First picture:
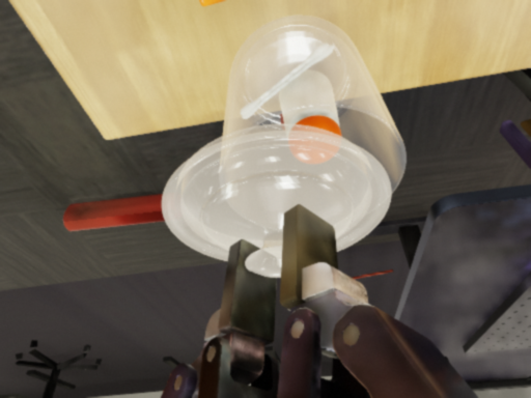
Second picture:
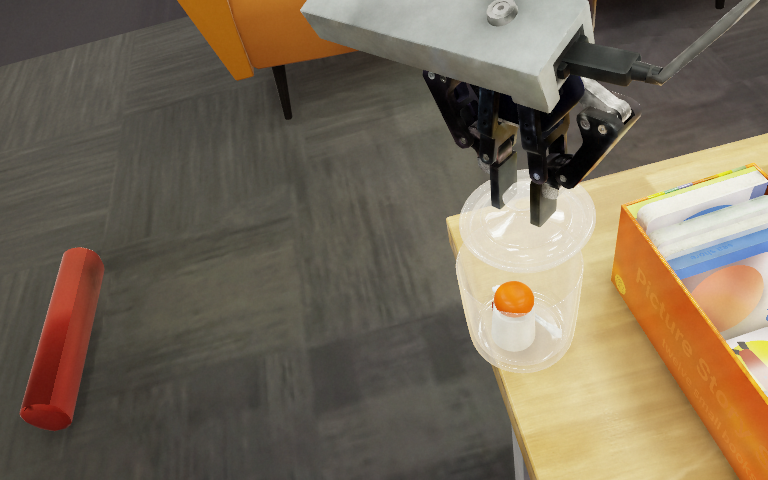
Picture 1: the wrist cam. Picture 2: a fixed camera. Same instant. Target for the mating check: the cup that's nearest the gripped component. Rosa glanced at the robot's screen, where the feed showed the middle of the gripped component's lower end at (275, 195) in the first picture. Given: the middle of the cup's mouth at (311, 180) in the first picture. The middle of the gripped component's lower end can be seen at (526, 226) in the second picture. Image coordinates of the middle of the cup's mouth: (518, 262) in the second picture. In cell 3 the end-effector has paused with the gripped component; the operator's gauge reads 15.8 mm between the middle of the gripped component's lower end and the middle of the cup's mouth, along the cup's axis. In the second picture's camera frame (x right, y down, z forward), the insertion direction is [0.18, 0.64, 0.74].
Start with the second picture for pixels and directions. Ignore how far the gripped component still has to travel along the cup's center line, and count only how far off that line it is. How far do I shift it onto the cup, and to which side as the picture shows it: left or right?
6.5 mm to the left
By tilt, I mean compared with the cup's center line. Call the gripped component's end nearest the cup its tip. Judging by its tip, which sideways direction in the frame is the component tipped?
Right
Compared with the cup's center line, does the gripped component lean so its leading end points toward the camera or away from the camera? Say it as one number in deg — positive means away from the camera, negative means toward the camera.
1
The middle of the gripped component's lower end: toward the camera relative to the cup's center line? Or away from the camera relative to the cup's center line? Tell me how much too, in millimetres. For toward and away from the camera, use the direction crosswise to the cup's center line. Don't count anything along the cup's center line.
Away, 19.8 mm
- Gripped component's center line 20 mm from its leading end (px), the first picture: (278, 234)
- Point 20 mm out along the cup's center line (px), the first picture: (317, 213)
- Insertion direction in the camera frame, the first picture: [-0.04, -0.77, 0.64]
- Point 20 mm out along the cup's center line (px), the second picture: (517, 244)
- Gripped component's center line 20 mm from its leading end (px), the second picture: (524, 207)
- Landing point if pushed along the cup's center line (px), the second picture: (526, 240)
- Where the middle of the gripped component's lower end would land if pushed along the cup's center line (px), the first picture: (273, 169)
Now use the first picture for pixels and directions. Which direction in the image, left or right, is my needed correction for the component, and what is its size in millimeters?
Right, 17.4 mm
